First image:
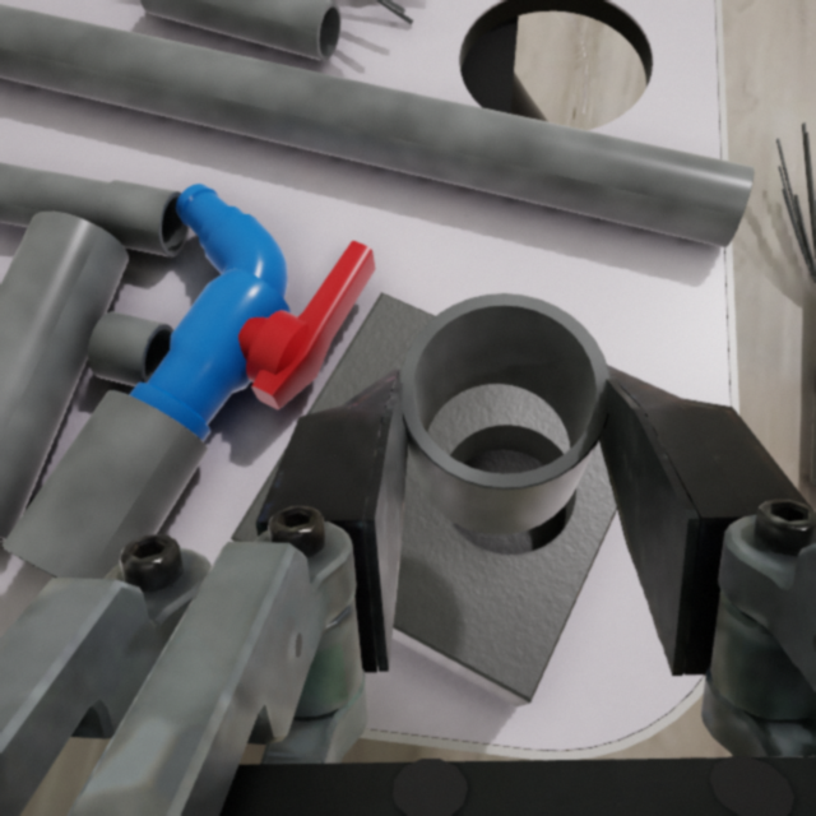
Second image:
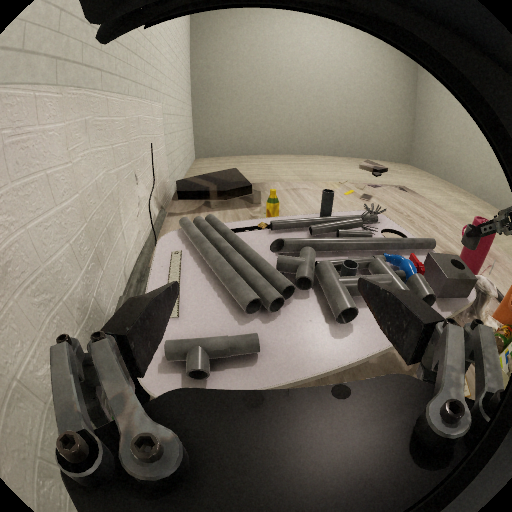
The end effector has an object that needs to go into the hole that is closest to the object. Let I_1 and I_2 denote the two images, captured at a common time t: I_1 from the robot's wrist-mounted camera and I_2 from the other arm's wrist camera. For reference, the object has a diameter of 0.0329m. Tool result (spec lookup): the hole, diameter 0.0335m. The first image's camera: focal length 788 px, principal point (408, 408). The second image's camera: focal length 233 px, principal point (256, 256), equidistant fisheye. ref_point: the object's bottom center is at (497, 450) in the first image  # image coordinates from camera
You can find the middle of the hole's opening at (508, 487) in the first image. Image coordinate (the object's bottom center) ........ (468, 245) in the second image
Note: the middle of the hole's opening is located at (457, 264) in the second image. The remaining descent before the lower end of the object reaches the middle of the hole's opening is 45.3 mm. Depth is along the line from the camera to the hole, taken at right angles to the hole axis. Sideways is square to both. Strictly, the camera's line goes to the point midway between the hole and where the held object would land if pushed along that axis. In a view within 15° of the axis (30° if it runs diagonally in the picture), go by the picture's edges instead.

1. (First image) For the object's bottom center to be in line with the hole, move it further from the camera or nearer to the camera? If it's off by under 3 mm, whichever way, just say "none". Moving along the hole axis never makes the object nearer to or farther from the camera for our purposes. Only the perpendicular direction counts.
further
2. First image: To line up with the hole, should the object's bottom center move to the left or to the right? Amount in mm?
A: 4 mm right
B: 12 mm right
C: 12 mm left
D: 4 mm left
A
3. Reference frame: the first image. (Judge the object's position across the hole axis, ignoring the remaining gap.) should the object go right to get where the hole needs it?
yes
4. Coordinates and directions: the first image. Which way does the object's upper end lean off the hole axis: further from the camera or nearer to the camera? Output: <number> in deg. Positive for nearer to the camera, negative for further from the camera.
1.3
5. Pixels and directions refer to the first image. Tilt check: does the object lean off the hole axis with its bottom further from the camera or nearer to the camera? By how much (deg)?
further, 1.3 degrees
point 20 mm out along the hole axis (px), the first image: (513, 463)
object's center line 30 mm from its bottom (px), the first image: (503, 393)
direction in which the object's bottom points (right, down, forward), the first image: [0.07, 0.35, 0.93]
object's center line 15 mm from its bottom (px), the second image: (471, 237)
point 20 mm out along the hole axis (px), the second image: (461, 255)
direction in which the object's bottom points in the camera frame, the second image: [0.02, 0.82, 0.57]
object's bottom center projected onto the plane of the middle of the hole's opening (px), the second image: (459, 266)
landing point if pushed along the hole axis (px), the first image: (488, 510)
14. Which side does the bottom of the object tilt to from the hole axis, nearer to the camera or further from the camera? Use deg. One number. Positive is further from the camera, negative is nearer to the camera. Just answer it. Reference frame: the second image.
1.2
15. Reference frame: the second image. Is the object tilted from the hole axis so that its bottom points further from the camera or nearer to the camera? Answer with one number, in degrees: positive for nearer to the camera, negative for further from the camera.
-1.2
